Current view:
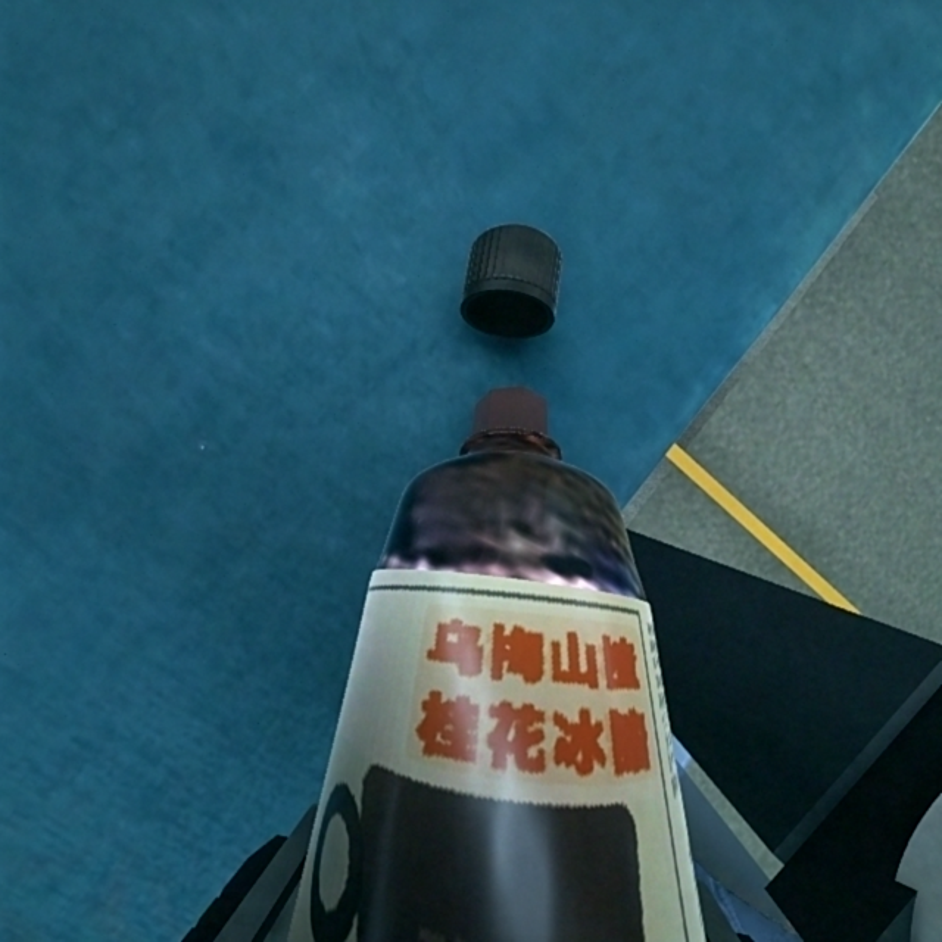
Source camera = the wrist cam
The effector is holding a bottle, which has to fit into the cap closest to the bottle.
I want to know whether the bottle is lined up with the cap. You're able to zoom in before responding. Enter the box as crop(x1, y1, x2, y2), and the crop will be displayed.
crop(370, 260, 820, 710)
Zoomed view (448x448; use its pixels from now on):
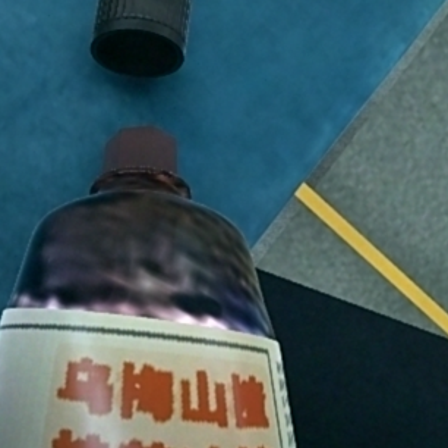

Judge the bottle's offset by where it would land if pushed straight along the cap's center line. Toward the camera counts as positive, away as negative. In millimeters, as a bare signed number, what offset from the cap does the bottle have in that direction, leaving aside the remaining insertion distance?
-4.8

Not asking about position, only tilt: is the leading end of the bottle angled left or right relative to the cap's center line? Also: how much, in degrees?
left, 4°

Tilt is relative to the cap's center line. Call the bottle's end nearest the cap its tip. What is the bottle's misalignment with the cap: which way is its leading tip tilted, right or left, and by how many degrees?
Left, 4 degrees

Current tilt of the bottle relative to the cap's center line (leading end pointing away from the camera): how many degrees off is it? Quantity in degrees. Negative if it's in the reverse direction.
+27

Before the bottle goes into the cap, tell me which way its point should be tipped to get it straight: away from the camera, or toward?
Toward

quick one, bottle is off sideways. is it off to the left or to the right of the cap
to the right

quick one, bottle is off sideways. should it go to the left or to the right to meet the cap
to the left

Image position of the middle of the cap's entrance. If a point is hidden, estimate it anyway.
(136, 57)

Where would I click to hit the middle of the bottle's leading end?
(141, 150)

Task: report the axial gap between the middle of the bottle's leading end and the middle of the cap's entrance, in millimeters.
29.1 mm

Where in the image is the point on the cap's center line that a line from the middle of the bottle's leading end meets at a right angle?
(123, 144)

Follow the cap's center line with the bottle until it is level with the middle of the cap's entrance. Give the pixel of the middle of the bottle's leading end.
(154, 66)

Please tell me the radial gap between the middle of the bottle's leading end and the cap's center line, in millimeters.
8.0 mm
